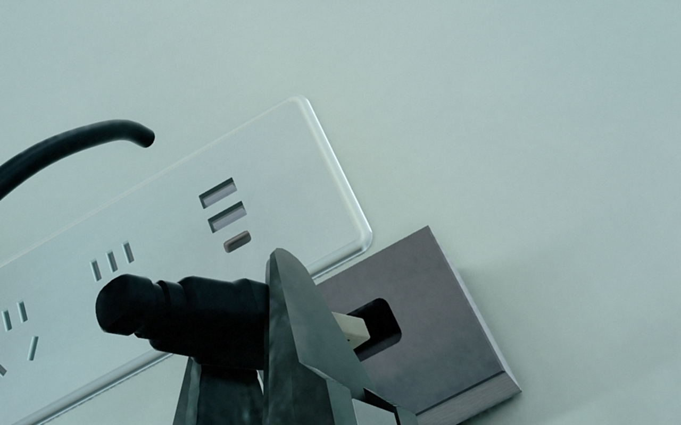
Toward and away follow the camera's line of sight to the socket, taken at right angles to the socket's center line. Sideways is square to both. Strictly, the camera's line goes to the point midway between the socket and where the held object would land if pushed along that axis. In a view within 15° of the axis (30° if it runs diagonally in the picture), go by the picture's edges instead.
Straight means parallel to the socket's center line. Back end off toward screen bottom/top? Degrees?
Toward screen bottom, 12°

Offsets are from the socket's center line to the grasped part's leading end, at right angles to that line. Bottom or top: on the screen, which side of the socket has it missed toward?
bottom

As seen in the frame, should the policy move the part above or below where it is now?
Above

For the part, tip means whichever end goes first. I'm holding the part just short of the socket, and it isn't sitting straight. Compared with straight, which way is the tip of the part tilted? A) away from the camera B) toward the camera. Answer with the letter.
B

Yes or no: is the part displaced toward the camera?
Yes

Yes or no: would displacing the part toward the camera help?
No
